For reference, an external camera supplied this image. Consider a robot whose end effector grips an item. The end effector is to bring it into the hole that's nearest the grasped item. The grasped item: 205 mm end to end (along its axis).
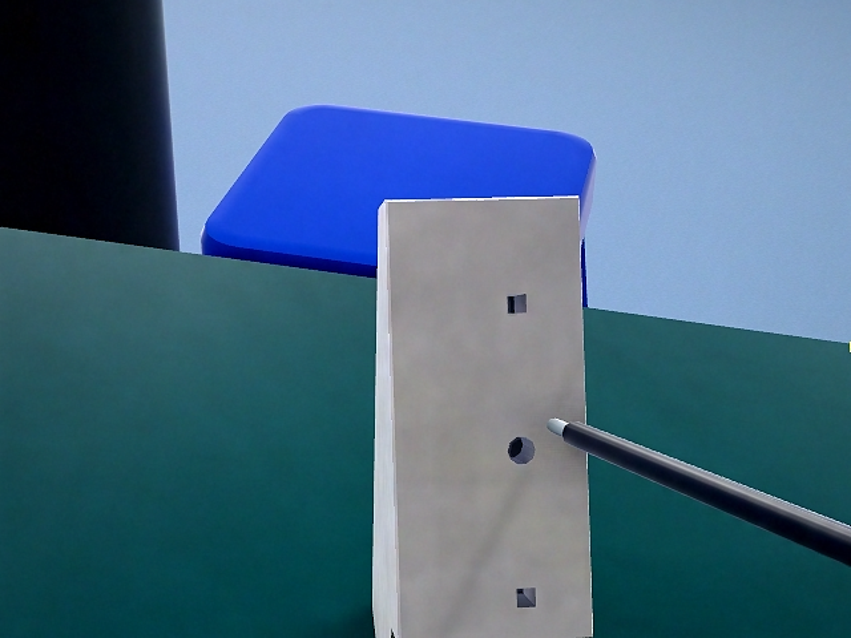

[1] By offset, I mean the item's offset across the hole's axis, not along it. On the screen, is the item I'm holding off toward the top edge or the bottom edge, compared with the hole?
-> top
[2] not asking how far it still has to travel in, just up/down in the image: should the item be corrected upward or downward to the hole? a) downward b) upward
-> a
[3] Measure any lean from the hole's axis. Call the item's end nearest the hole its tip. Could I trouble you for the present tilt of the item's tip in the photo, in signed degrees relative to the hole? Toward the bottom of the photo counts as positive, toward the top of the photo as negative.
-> -5°
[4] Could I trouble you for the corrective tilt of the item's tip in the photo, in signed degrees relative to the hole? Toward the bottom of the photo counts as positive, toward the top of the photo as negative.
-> +5°
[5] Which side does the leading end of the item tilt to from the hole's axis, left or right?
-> Left
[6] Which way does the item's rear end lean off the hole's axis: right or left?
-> Right
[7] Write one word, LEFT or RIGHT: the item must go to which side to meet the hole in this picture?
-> LEFT
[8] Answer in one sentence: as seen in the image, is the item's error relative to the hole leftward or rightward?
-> Its error is rightward.
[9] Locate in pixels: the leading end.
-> (553, 424)
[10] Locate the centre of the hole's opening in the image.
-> (521, 450)
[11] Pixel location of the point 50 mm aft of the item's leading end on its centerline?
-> (676, 476)
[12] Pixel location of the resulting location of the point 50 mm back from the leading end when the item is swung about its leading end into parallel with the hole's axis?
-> (621, 446)
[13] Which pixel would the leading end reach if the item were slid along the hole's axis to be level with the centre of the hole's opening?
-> (550, 424)
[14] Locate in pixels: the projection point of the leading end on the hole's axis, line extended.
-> (524, 451)
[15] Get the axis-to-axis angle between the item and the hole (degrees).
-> 10 degrees
